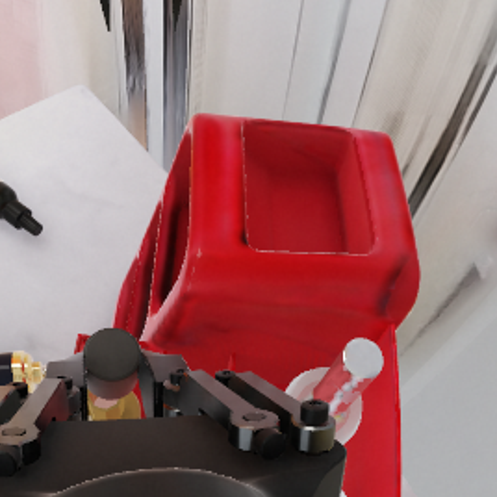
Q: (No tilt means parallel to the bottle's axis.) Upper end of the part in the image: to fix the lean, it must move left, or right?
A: left
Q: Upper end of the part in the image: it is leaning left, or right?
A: right
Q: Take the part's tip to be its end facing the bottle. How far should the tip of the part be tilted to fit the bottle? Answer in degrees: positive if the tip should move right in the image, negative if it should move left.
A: +4.0°
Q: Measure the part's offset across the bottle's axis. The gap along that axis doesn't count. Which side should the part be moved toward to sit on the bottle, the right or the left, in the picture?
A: left
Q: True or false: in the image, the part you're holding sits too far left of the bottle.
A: False
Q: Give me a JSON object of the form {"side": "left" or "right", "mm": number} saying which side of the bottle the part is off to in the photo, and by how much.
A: {"side": "right", "mm": 4}
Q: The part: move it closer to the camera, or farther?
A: Farther
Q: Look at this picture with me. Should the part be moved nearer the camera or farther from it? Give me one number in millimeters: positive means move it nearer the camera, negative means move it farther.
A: -5 mm
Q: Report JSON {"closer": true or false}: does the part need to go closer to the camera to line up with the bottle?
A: {"closer": false}
